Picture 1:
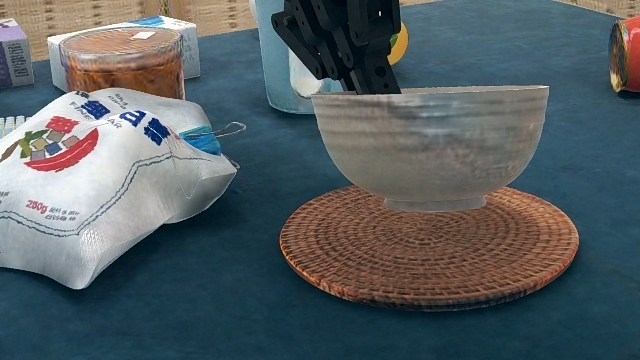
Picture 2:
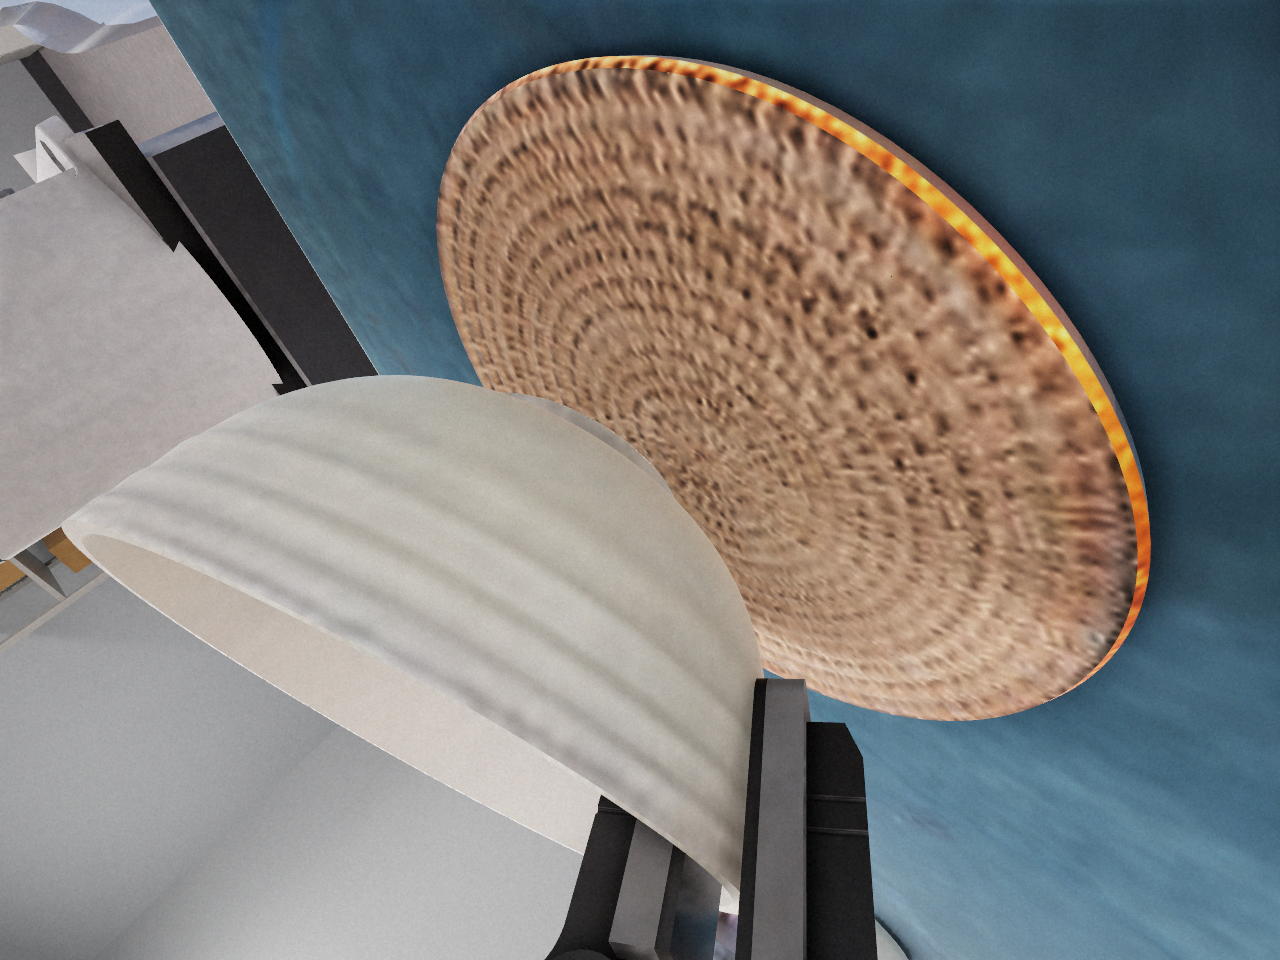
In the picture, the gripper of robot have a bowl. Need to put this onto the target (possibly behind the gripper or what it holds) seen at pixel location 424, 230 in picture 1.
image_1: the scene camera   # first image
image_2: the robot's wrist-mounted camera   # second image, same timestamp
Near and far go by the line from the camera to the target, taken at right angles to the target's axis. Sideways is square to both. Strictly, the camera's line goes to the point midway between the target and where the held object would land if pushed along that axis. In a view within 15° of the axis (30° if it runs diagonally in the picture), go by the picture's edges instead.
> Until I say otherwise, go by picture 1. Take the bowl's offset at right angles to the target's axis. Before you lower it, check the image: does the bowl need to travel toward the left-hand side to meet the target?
Yes
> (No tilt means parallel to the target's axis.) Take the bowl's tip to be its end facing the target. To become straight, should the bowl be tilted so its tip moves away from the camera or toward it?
It should be tilted so its tip moves away from the camera.
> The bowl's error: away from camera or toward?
Toward the camera.
